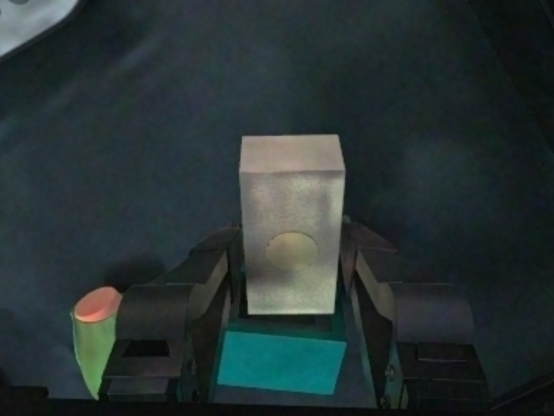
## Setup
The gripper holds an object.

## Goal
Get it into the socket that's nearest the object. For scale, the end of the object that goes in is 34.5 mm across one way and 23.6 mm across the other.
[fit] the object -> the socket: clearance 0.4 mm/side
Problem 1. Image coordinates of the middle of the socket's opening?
x=280, y=299
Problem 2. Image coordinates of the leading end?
x=290, y=292
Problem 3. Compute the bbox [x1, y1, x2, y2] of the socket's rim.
[237, 275, 322, 325]
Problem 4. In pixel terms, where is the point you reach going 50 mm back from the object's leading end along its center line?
x=290, y=197
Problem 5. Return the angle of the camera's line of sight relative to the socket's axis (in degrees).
43°
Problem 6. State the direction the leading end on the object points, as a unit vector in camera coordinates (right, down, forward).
[0.03, 0.80, 0.60]
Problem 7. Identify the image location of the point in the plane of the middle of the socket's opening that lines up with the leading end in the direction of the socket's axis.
x=288, y=303
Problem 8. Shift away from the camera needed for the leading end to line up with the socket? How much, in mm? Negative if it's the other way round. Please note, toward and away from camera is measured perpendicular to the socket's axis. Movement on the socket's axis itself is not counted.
1.5
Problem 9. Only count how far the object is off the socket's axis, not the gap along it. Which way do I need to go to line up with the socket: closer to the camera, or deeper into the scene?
Deeper into the scene.
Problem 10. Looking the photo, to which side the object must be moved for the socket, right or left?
Left
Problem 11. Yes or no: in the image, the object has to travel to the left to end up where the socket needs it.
Yes
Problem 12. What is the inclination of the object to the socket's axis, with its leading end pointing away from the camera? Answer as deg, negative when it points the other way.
2
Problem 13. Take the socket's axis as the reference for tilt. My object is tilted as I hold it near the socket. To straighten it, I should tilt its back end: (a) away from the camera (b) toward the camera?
a
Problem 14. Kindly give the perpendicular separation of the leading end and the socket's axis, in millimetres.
4.0 mm
